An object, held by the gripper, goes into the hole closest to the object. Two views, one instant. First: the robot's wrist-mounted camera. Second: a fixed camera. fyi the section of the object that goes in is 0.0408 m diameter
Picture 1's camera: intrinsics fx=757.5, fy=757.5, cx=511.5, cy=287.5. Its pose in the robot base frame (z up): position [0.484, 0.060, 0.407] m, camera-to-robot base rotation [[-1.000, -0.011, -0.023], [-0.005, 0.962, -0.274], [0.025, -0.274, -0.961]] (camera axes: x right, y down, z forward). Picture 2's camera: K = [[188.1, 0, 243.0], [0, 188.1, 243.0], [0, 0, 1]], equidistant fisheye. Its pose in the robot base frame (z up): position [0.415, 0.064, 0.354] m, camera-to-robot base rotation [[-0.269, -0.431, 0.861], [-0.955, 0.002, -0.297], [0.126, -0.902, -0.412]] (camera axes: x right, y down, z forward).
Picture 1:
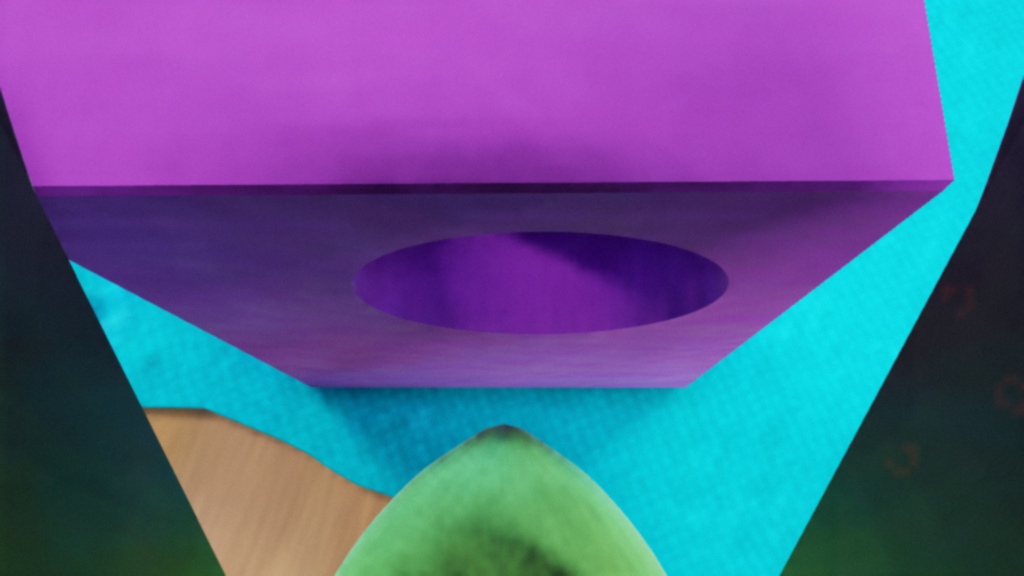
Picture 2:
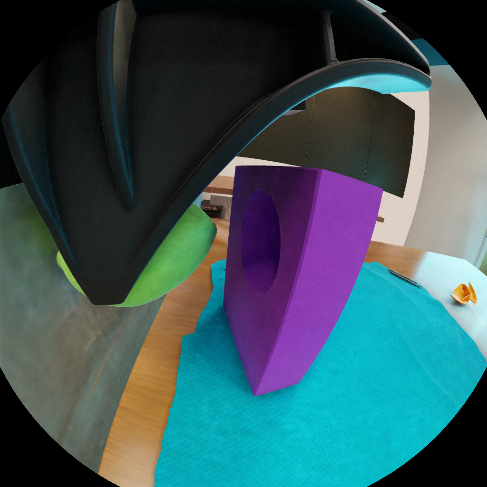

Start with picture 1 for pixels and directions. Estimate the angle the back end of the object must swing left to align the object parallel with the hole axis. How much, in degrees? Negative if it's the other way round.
0
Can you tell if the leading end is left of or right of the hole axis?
left
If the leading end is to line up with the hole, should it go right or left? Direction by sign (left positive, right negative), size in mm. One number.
-3.8
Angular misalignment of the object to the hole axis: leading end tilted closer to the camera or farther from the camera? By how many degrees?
closer, 11 degrees
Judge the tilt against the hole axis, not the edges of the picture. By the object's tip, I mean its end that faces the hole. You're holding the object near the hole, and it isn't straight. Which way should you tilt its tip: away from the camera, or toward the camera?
away
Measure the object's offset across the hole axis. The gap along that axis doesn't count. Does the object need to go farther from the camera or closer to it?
Farther from the camera, by 4.1 mm.
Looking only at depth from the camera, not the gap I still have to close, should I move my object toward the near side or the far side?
Toward the far side.
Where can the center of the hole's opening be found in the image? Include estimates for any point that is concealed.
(538,294)
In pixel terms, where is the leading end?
(503,424)
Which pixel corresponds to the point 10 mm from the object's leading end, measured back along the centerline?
(503,522)
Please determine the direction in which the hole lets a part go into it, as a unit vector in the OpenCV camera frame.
[0.00, -0.96, 0.27]
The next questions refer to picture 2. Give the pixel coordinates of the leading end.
(217,228)
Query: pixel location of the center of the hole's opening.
(255,242)
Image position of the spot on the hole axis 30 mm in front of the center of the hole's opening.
(177,242)
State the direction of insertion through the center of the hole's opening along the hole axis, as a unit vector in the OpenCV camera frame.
[0.95, 0.00, 0.30]
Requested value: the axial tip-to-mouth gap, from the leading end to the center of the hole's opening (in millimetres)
15.0 mm
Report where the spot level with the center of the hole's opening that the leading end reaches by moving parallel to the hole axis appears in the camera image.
(253,229)
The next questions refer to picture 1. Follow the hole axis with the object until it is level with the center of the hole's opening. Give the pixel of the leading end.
(505,284)
